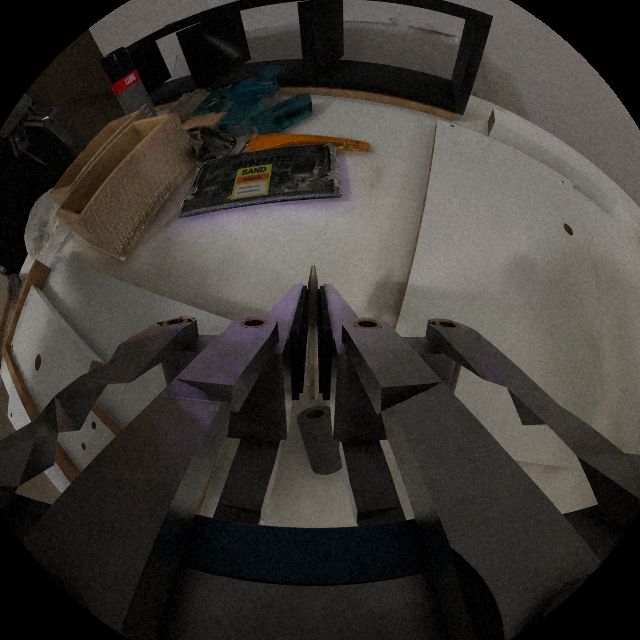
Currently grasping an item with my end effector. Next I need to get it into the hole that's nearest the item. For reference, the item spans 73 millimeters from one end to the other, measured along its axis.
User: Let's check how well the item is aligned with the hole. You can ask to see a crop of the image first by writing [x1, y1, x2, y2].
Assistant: [260, 330, 360, 430]
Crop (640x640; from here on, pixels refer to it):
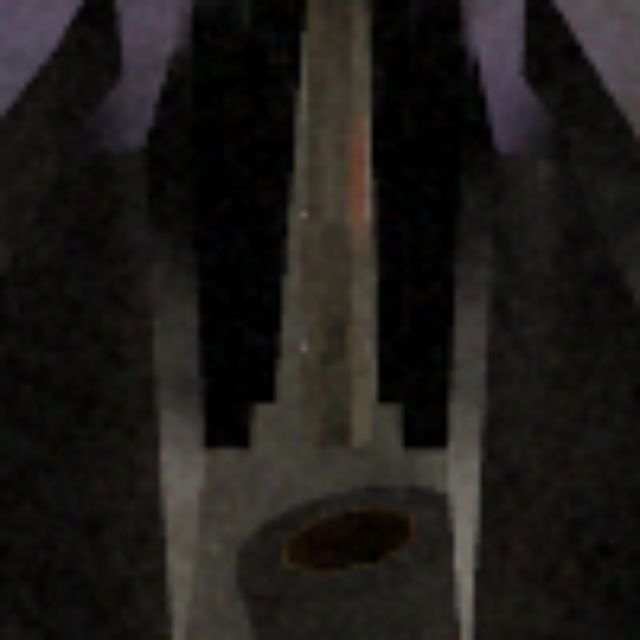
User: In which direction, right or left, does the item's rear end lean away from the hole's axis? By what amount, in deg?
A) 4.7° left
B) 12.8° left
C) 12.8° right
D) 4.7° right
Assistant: C
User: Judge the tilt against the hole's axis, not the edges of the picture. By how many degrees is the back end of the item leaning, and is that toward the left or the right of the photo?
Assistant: 12.8°, toward the right.
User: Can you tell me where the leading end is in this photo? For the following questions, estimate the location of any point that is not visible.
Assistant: (335, 435)
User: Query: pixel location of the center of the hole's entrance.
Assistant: (349, 539)
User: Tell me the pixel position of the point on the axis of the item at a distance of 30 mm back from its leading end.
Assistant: (336, 106)
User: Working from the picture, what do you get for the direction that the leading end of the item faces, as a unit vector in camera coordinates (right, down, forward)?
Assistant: [-0.01, 0.99, 0.11]
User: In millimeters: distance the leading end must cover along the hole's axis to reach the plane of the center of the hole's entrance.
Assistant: 10.7 mm
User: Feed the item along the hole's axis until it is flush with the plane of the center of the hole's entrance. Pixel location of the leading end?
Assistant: (362, 540)
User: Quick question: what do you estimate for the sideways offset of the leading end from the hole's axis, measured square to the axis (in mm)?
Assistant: 1.4 mm
